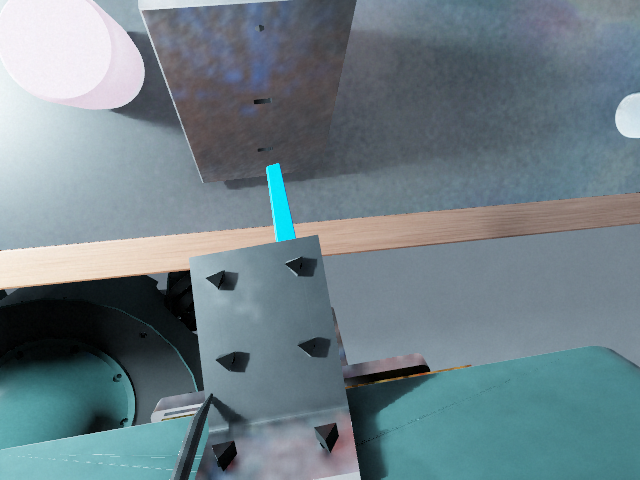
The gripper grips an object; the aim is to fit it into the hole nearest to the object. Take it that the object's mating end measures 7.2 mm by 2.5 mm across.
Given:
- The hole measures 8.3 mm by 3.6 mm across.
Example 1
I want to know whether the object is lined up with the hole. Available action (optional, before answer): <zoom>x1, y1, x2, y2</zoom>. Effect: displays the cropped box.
<zoom>190, 60, 350, 220</zoom>
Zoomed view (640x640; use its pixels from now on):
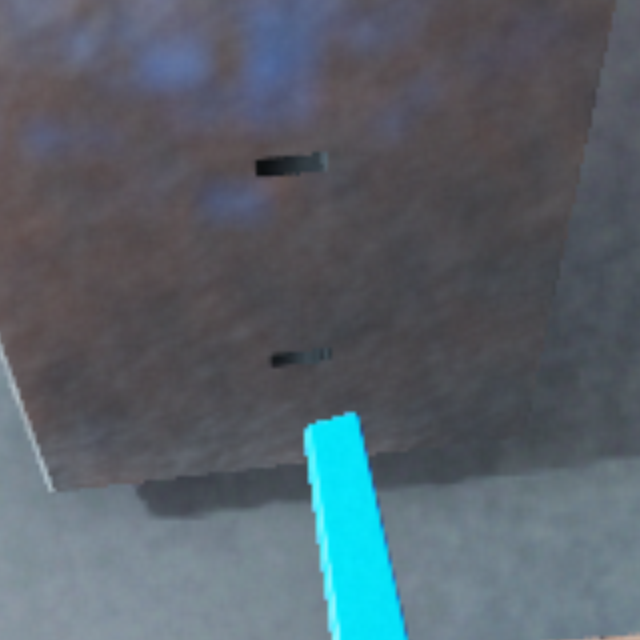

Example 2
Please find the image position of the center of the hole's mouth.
(292, 165)

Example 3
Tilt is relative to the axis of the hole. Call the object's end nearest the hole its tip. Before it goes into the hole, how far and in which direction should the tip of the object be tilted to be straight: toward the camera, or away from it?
6° away from the camera

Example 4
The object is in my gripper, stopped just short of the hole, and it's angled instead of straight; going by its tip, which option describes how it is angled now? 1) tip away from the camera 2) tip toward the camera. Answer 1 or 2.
2

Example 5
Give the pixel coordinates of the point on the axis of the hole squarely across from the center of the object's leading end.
(330, 402)

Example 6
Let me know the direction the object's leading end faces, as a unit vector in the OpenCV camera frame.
[-0.19, -0.97, 0.18]

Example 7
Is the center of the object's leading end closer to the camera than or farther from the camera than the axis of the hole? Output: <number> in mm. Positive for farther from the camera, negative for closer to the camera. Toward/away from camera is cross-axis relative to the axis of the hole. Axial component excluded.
+3.7

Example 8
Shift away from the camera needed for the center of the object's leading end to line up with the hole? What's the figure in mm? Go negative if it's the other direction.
-3.7

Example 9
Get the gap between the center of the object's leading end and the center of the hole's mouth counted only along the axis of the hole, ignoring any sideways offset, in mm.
29.7 mm

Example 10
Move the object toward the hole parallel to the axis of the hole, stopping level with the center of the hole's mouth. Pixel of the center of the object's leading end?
(293, 184)

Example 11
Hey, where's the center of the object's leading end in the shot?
(331, 418)

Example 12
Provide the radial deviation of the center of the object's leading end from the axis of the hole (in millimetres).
3.7 mm
